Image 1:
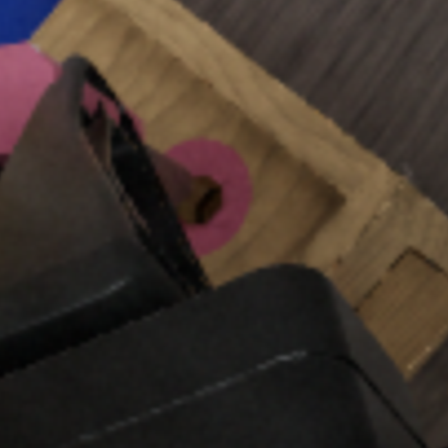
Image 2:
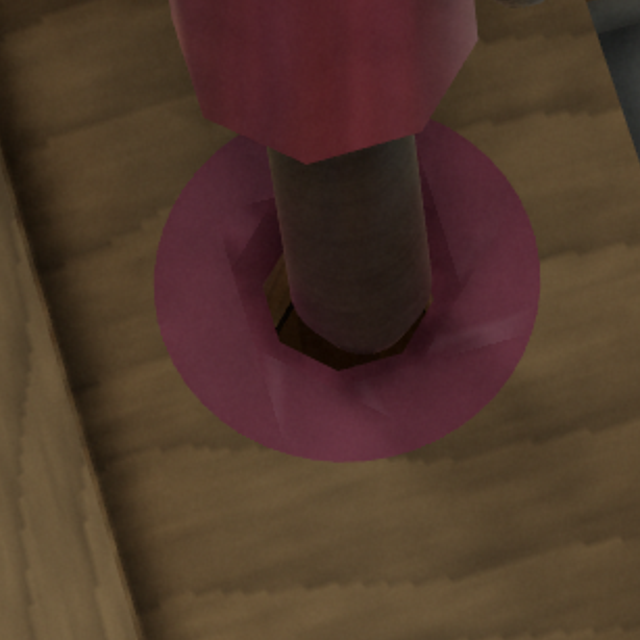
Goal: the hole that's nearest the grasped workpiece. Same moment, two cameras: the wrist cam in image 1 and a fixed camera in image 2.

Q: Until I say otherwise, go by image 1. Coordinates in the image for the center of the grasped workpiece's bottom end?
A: (179, 187)
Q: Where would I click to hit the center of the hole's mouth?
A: (193, 197)
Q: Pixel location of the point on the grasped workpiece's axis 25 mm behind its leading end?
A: (119, 157)
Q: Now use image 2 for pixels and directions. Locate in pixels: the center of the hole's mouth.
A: (346, 280)
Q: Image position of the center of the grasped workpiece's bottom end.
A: (365, 315)
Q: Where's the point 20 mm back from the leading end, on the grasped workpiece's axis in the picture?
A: (340, 143)
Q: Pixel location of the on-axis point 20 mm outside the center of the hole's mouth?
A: (332, 143)
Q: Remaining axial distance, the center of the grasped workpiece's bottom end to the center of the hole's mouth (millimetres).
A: 1.1 mm
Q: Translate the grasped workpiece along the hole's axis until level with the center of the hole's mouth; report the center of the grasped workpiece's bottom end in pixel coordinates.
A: (366, 322)
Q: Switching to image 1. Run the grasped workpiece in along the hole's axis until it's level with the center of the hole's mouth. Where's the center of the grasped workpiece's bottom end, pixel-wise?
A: (182, 189)
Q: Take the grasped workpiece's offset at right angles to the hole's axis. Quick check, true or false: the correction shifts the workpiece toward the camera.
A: True
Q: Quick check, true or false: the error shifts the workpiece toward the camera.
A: False
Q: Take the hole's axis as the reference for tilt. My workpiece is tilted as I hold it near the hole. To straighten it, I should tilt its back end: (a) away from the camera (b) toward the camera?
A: a
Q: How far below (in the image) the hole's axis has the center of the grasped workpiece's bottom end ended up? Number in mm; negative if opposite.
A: -0.2
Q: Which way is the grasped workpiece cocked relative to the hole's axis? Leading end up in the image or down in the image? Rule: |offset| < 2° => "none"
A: none
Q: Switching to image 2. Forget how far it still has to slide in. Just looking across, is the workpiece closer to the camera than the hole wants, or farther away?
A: closer
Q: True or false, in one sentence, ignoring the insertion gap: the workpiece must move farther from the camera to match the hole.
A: True, it must move farther from the camera.
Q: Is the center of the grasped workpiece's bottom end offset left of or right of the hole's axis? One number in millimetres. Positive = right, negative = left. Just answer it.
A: 0.9
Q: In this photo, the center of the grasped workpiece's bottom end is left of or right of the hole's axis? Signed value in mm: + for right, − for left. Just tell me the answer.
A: 0.9
